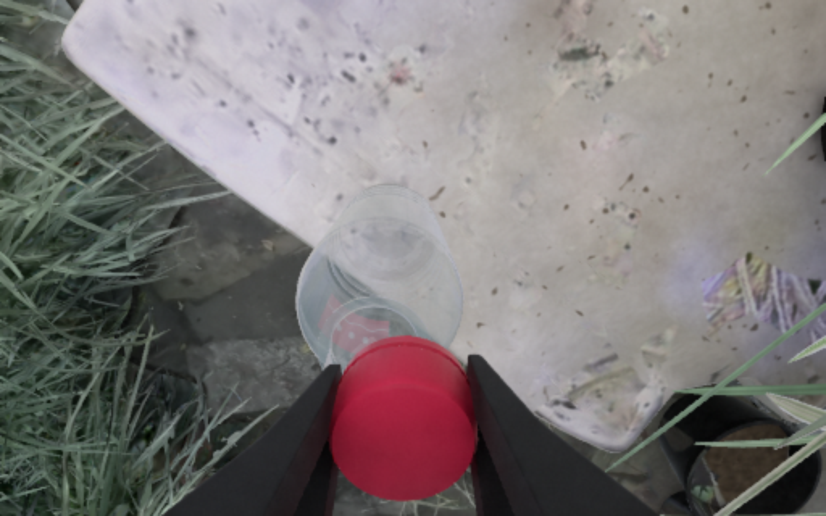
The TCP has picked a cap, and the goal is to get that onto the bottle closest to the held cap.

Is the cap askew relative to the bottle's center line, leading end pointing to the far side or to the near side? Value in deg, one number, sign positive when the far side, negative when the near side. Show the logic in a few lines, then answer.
Leading end at [404, 394]
10 mm back along its center line: [403, 420]
If it were straight, that would be at [404, 418]
The difference has a component of 2.1 px to the far side
At about 3.93 px/mm, that's 2.1 / 3.93 = 0.5 mm
Its back end leans asin(0.5 / 10) = 3° that way, so its leading end points to the near side
So: -3
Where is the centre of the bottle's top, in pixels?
[370, 379]
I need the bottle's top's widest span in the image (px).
97 px
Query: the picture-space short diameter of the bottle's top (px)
87 px
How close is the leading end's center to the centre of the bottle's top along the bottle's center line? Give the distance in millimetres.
7.0 mm
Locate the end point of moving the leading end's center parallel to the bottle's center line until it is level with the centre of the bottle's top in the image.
[404, 379]
